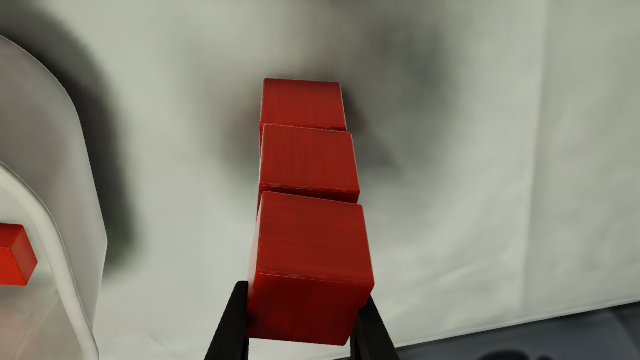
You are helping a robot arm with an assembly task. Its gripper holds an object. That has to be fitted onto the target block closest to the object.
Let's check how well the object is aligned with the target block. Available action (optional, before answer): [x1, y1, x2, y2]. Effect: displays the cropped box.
[220, 170, 410, 360]
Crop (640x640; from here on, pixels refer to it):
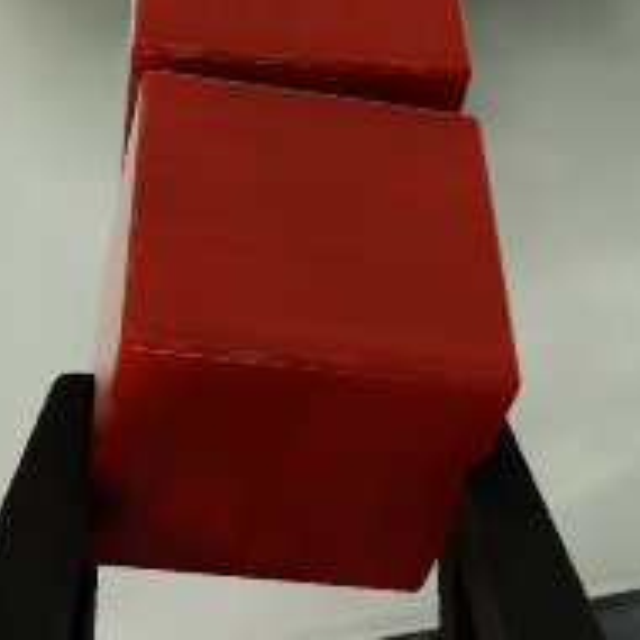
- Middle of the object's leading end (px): (282, 205)
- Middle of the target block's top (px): (284, 174)
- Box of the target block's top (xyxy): [110, 44, 478, 285]
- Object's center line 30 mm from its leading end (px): (286, 472)
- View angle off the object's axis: 47°
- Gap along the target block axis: 2.6 mm
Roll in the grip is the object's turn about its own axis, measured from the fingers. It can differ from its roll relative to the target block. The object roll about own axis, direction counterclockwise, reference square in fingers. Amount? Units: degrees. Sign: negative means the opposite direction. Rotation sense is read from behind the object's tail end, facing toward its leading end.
-10
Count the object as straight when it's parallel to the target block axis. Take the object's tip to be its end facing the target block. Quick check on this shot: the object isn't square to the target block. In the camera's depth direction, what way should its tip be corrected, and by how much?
Toward the camera, 3°
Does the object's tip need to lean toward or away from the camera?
It needs to lean toward the camera.
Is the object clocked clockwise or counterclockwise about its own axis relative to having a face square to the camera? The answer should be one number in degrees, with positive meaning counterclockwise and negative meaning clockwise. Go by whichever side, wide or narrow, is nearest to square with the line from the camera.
-12
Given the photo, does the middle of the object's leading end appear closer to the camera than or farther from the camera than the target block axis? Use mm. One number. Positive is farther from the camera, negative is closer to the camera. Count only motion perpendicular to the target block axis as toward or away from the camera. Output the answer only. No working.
1.6
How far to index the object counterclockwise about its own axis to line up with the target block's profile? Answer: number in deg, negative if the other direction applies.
4
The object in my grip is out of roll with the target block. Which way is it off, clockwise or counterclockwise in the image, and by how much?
Clockwise, by 4°.
